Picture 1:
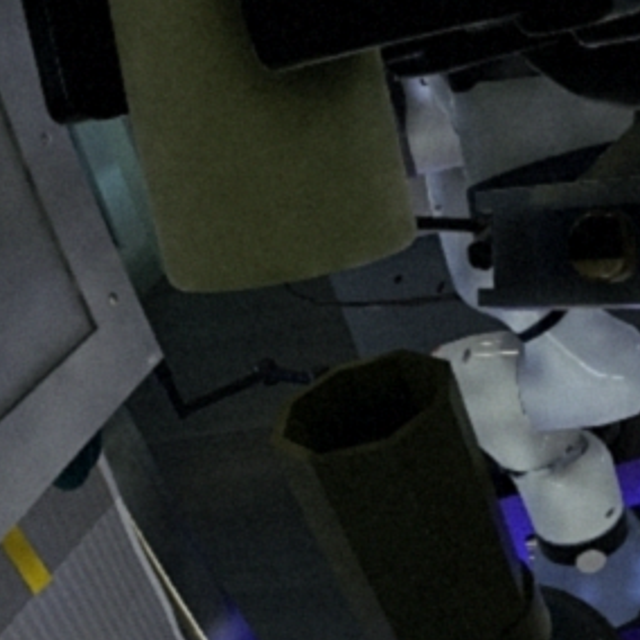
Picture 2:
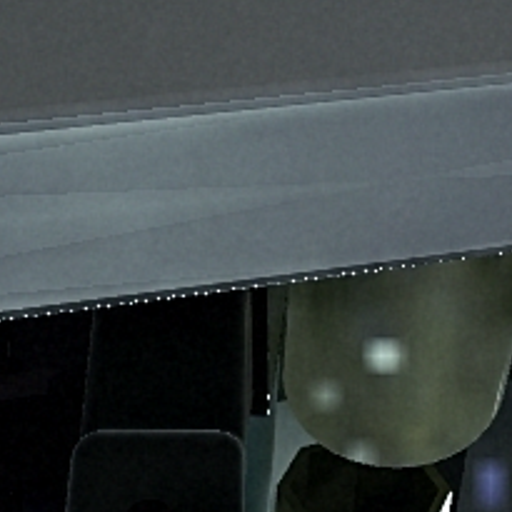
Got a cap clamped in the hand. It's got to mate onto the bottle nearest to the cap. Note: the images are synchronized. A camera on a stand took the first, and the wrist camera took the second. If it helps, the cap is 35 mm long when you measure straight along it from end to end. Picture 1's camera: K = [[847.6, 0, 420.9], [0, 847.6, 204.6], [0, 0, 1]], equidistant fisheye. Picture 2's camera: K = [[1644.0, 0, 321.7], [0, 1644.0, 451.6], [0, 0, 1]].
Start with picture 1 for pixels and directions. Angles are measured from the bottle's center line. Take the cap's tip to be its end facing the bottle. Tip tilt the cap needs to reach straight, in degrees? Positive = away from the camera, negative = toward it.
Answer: +10°
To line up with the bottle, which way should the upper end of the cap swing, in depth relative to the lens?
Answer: Toward the lens
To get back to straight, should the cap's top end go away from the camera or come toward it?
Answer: Toward
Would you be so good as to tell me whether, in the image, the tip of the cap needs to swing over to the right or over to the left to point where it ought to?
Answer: It needs to swing 10° over to the right.
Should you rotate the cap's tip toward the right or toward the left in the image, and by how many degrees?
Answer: Toward the right, 10°
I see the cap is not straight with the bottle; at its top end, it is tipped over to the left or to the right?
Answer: It is tipped to the right.
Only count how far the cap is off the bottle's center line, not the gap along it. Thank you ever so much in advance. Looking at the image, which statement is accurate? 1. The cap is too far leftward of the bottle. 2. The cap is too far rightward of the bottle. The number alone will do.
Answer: 1
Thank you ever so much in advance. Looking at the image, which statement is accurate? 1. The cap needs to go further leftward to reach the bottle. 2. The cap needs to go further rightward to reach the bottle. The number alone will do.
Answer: 2
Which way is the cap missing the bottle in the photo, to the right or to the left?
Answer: It's missing it to the left.
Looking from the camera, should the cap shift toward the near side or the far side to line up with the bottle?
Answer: Near side
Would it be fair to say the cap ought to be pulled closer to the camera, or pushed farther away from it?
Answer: pulled
